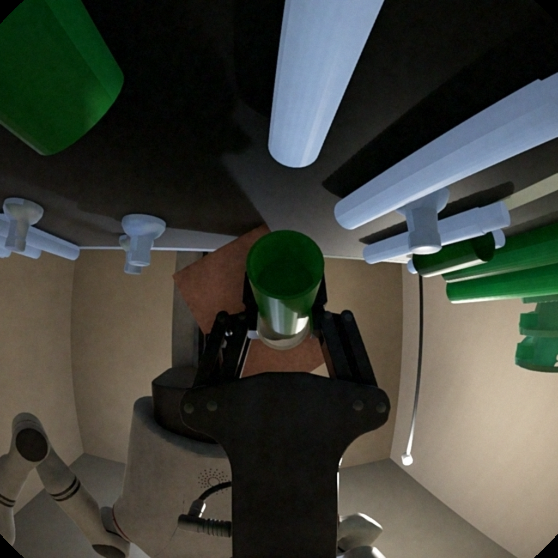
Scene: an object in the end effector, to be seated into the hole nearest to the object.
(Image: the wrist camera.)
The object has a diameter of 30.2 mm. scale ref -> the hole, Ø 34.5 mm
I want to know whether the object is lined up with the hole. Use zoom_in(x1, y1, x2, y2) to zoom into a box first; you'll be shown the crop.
zoom_in(210, 230, 390, 410)
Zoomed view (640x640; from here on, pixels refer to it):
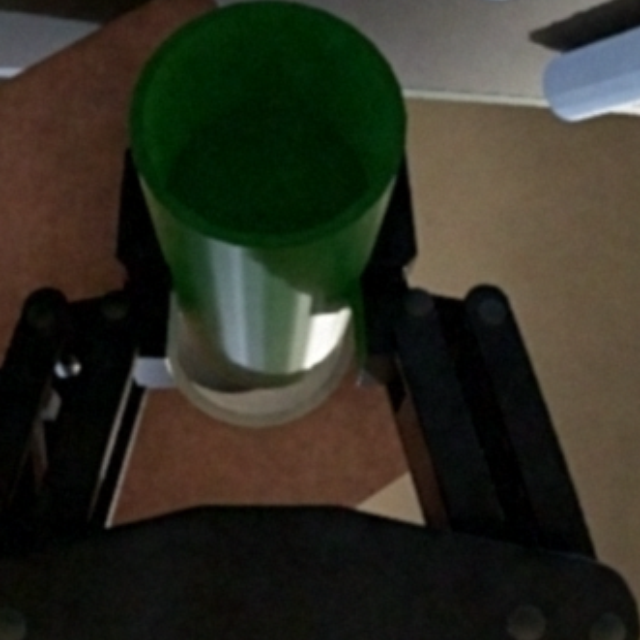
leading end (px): [265, 309]
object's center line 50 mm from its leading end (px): [266, 212]
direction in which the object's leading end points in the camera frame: [0.02, 0.40, 0.92]

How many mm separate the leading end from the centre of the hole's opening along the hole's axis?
Unclear when looking along the axis: roughly 1 to 20 mm. A side view would settle it.
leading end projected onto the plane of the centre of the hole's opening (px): [258, 308]
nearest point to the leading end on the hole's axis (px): [266, 328]

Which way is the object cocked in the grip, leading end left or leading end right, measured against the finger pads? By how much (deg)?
0°

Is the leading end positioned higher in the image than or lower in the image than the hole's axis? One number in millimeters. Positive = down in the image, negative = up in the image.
-3.5

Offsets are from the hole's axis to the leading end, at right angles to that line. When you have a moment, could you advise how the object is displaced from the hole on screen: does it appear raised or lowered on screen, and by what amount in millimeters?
Raised, 3.5 mm

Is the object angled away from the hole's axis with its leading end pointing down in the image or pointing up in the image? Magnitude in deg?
down, 16°

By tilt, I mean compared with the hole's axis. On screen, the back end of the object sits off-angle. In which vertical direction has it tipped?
Up
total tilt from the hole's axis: 19°
